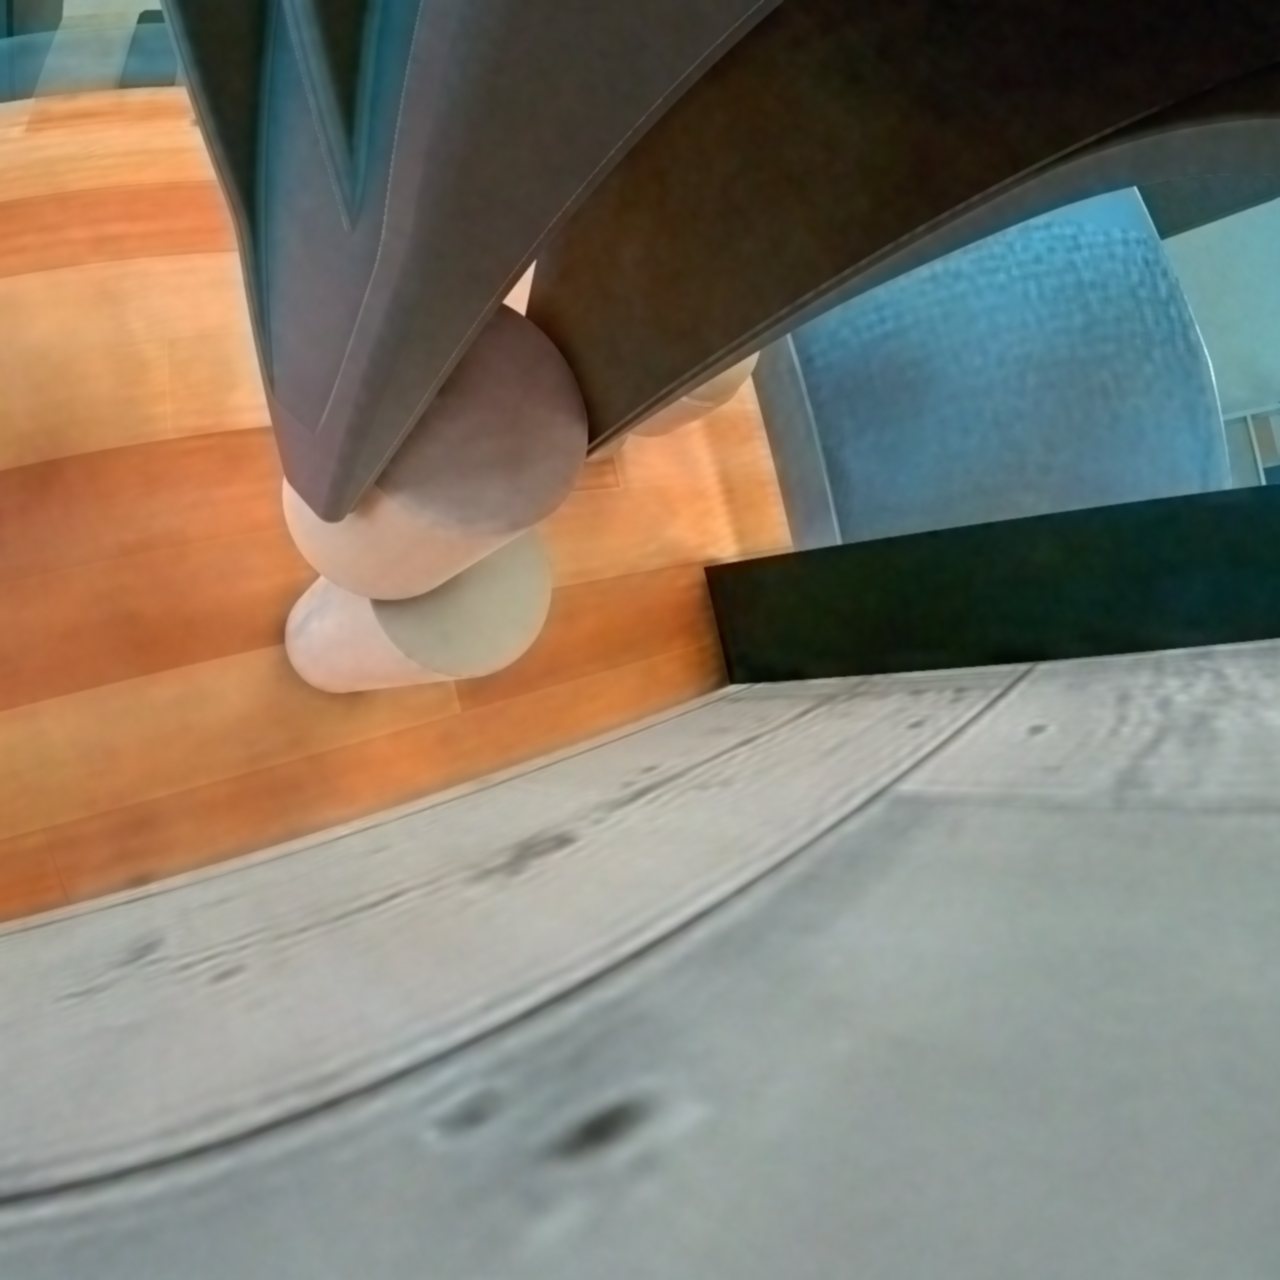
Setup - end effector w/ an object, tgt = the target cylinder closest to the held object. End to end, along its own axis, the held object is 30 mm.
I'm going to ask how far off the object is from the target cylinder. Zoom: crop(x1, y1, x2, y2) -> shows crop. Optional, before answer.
crop(40, 250, 640, 850)
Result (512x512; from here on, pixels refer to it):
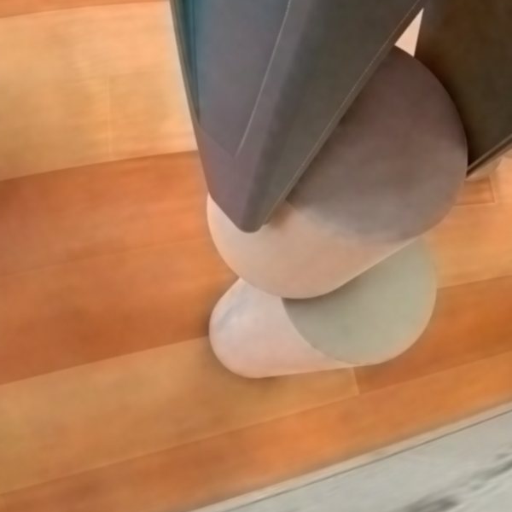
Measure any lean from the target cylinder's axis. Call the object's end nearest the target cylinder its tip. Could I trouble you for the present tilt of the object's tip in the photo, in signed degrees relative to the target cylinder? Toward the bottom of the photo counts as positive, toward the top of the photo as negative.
+4°
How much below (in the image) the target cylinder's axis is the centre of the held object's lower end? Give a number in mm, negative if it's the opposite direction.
-9.0
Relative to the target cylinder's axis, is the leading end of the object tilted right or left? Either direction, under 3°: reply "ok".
ok
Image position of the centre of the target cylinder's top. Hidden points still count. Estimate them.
(362, 277)
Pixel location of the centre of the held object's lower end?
(294, 210)
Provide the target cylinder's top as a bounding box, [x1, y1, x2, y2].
[277, 193, 437, 364]
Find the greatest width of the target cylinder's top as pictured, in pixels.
174 px
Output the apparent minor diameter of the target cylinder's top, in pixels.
157 px
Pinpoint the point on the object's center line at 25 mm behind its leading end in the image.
(355, 142)
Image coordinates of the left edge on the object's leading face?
(207, 196)
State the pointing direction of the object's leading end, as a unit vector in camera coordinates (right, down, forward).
[-0.62, 0.16, 0.77]
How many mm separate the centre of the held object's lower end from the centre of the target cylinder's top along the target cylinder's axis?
1.7 mm
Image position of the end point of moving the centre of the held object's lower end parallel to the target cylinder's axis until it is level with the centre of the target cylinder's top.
(291, 213)
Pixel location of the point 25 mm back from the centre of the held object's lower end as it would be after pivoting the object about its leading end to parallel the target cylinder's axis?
(351, 153)
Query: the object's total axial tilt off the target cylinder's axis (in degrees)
4°
